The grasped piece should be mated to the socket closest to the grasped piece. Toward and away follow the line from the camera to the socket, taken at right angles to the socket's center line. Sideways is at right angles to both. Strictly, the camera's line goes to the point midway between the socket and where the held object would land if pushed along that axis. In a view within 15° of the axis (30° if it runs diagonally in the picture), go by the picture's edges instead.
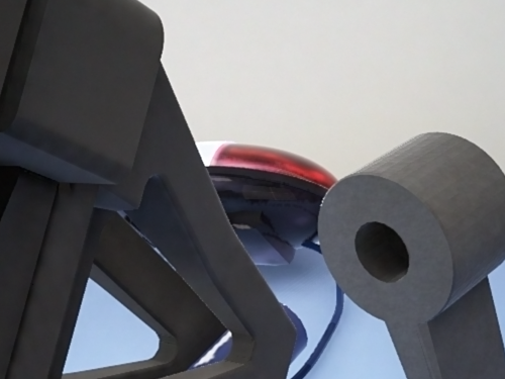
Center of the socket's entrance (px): (381, 252)
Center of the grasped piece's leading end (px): (283, 322)
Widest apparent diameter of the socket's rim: 67 px
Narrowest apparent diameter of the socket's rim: 47 px
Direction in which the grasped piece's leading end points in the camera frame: [0.59, -0.59, 0.55]
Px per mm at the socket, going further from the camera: 3.2
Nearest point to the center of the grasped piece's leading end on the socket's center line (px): (287, 317)
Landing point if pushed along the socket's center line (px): (376, 257)
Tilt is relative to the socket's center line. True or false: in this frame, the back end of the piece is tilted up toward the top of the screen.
False
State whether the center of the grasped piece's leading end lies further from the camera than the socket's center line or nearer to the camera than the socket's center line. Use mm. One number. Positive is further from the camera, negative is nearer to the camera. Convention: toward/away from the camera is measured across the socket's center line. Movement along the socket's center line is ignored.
2.2
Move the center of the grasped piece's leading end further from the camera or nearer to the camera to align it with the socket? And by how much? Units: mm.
2.2 mm nearer
